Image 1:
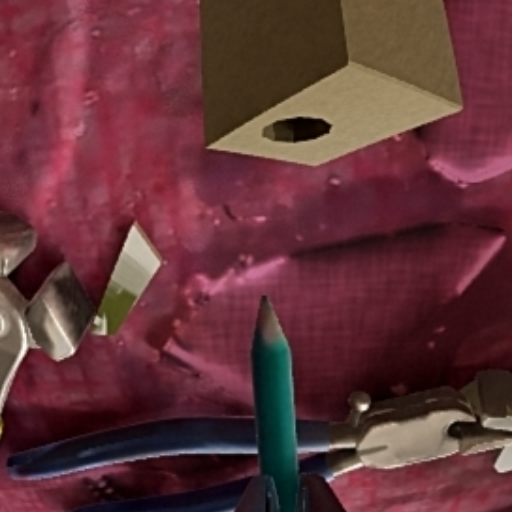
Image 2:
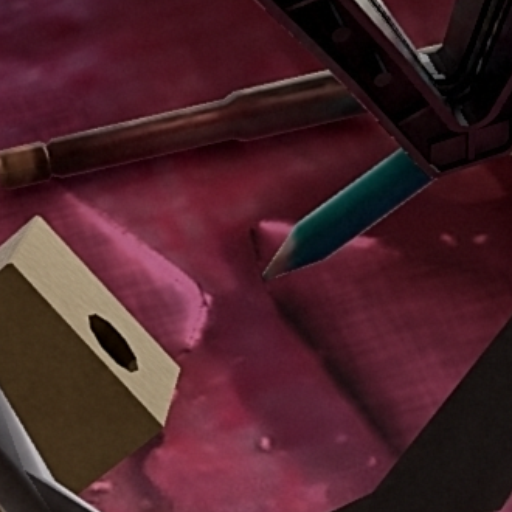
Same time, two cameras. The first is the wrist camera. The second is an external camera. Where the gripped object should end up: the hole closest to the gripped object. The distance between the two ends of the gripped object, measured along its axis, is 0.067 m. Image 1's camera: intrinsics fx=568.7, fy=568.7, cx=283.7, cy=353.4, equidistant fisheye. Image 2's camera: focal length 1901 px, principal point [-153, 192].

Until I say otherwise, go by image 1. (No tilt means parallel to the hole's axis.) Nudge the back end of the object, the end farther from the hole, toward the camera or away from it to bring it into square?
Toward the camera
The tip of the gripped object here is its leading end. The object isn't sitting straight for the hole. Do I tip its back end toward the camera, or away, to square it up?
Toward
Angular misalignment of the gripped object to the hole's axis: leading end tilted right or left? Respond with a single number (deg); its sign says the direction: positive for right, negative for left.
0
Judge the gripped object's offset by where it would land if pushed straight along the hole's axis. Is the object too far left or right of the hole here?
left
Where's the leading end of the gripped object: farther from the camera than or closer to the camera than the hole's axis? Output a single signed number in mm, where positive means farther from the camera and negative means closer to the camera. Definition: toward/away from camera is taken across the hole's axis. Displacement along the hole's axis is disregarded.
1.8
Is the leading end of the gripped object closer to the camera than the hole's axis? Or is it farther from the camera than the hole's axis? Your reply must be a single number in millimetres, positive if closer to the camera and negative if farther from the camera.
-1.8
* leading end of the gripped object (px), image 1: [264, 295]
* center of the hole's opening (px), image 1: [296, 130]
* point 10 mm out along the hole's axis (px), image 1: [301, 184]
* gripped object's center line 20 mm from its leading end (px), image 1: [272, 413]
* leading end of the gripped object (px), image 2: [264, 277]
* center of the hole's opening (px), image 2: [113, 342]
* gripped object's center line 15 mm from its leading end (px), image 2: [340, 222]
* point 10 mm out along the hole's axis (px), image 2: [157, 307]
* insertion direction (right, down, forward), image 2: [-0.68, 0.62, 0.38]
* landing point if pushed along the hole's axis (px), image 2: [134, 379]
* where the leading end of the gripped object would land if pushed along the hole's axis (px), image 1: [253, 137]
